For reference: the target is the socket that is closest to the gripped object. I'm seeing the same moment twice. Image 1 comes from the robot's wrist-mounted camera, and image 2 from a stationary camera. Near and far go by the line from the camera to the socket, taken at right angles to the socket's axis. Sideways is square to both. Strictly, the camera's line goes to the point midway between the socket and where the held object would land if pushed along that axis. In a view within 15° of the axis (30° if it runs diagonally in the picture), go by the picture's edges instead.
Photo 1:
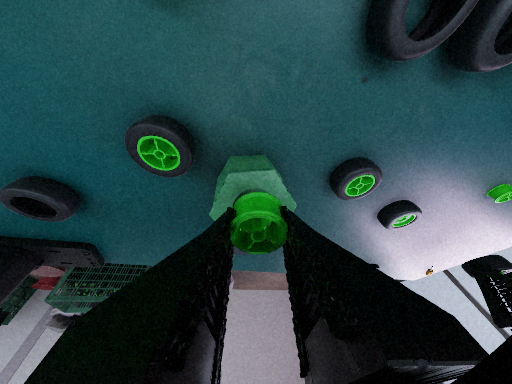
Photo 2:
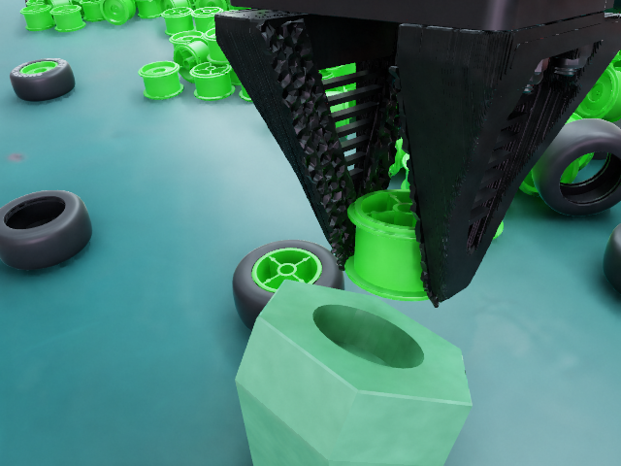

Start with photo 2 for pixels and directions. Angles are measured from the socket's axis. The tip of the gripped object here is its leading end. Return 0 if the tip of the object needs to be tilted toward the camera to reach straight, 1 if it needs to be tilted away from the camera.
0
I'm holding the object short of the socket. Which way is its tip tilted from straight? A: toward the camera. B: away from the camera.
B
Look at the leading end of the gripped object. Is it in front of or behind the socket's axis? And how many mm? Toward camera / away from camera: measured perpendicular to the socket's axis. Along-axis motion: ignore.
behind, 4 mm
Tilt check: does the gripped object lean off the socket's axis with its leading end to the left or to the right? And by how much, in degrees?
right, 15°
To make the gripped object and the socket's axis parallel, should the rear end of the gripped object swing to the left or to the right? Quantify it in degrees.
right, 15°
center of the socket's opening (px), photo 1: [254, 209]
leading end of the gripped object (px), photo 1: [258, 212]
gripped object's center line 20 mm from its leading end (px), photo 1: [258, 234]
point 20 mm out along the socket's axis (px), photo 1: [258, 219]
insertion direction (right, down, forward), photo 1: [-0.13, -0.21, 0.97]
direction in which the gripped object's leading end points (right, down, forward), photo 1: [0.00, -0.51, 0.86]
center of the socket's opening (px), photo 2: [368, 334]
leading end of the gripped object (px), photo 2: [402, 275]
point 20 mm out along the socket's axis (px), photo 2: [392, 275]
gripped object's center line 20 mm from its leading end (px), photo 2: [407, 213]
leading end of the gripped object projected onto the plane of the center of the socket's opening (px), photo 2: [377, 332]
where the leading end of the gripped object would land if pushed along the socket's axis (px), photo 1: [254, 203]
